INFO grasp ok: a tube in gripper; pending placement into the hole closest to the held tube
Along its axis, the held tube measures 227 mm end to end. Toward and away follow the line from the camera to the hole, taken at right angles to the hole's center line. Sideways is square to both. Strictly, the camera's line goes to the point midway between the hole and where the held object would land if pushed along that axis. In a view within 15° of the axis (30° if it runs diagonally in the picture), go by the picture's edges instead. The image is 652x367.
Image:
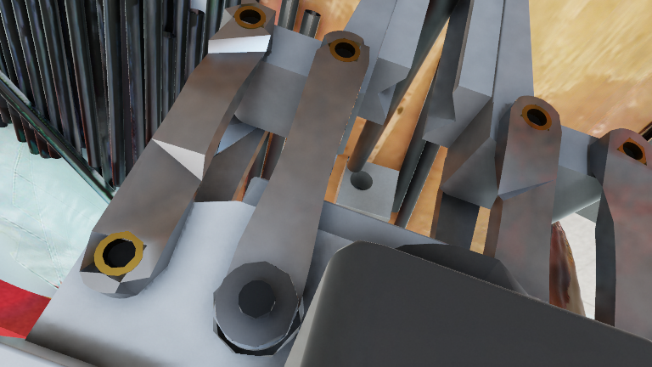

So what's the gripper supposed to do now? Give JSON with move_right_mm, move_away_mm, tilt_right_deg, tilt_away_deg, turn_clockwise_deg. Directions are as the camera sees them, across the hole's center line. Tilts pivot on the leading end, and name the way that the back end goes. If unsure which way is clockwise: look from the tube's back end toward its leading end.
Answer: {"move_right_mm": 9.0, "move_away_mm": -2.7, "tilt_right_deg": -2, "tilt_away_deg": 7, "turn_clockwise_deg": 0}
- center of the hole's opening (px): (361, 180)
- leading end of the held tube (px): (354, 165)
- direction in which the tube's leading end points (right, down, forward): [-0.10, 0.30, 0.95]
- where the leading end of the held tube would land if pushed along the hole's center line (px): (351, 172)
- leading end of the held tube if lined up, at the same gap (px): (364, 174)
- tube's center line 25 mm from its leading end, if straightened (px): (361, 148)
